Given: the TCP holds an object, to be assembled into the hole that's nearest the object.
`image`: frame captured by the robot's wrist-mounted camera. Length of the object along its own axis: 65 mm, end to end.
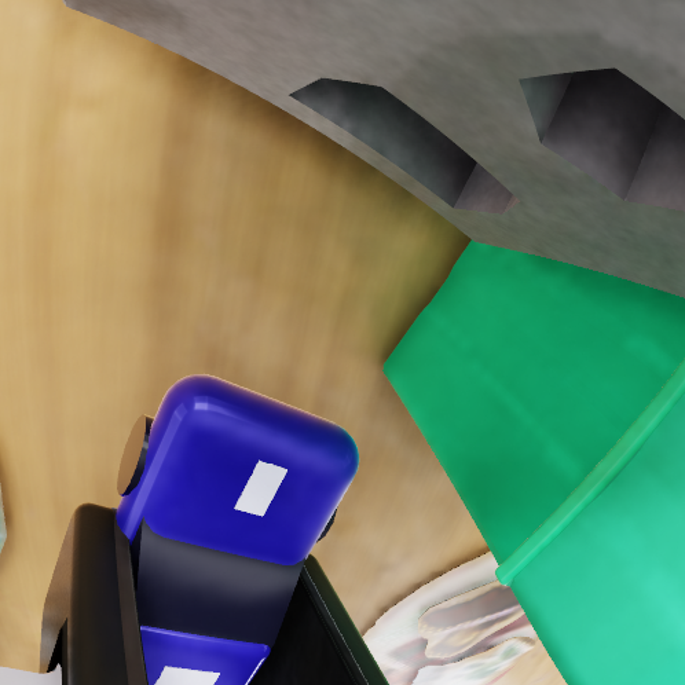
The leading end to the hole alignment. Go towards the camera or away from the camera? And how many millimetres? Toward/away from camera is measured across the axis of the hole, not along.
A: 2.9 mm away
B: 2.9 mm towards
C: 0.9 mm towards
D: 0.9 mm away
A
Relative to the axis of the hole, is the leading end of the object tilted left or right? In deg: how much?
1 deg left
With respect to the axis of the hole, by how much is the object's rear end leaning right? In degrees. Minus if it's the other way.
1
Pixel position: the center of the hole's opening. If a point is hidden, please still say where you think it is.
(413, 149)
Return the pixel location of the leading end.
(281, 403)
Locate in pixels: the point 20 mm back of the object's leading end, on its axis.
(212, 539)
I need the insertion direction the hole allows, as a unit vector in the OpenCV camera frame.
[0.46, -0.85, -0.27]
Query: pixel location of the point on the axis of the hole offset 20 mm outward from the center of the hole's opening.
(338, 289)
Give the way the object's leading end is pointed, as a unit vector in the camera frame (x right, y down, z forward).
[0.44, -0.85, -0.28]
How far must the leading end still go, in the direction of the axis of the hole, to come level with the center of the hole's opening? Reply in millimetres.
34.8 mm
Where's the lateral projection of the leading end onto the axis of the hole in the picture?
(280, 397)
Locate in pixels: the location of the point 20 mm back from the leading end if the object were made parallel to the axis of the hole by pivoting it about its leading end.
(209, 539)
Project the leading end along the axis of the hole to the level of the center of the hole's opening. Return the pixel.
(421, 144)
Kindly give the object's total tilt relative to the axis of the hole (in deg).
1
